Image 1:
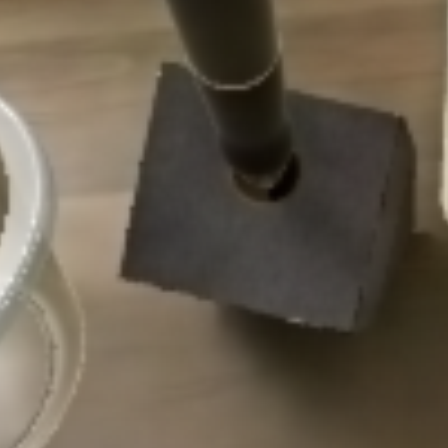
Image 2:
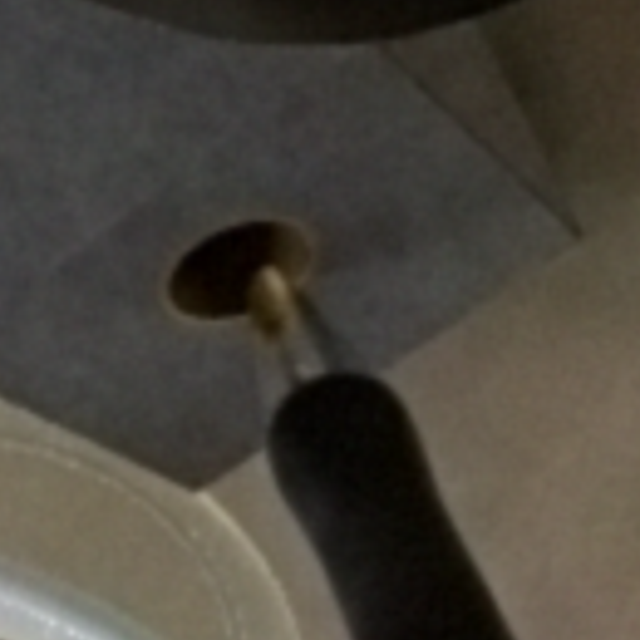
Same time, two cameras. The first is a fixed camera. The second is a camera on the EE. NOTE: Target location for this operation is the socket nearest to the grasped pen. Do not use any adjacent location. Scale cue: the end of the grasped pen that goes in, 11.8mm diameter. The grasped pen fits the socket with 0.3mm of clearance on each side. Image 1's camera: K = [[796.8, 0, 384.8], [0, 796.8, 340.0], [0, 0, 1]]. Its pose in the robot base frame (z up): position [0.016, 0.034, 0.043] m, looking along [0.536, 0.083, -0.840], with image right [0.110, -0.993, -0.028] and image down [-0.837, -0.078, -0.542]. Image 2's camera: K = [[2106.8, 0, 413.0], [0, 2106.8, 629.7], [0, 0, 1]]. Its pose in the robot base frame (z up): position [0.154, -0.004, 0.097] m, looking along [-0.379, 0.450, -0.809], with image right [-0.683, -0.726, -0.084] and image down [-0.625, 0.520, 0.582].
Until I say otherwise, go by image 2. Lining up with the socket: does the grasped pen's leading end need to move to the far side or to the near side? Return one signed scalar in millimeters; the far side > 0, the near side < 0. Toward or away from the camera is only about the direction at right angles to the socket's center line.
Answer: -2
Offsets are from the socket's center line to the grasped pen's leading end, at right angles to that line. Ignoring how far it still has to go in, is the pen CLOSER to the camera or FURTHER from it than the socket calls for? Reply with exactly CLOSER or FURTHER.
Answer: FURTHER
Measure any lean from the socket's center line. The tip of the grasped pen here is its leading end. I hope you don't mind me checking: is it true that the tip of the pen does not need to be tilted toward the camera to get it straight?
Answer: No
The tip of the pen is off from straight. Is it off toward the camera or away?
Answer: away
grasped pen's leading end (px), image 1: (267, 181)
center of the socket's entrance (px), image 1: (265, 168)
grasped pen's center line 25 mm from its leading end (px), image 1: (254, 130)
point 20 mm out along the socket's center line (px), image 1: (234, 152)
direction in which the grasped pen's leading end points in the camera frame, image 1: [-0.07, 0.11, 0.99]
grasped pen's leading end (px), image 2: (265, 279)
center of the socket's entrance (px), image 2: (240, 271)
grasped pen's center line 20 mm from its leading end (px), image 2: (337, 436)
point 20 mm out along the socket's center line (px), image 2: (321, 467)
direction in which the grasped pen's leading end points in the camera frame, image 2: [-0.32, -0.71, 0.62]
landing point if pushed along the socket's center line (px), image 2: (263, 275)
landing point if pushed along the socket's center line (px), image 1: (267, 182)
